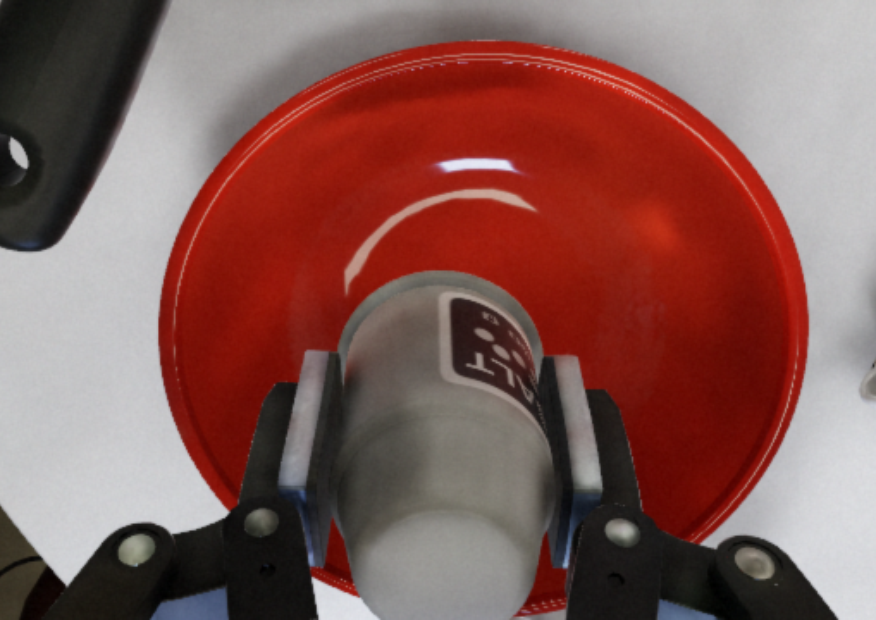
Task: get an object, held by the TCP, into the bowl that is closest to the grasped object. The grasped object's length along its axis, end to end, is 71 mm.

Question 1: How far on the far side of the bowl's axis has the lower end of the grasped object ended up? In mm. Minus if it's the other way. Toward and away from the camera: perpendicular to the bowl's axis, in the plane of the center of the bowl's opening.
-12.5

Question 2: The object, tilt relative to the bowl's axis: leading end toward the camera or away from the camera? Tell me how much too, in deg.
0°

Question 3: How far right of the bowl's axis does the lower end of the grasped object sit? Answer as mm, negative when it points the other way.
-8.8

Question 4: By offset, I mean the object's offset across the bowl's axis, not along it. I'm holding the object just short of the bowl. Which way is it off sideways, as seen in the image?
Left.

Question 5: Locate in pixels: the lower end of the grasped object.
(439, 363)

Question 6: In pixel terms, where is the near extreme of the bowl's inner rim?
(467, 61)

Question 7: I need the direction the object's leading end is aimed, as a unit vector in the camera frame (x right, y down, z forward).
[0.03, -0.40, 0.92]

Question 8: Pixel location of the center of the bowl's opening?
(476, 375)
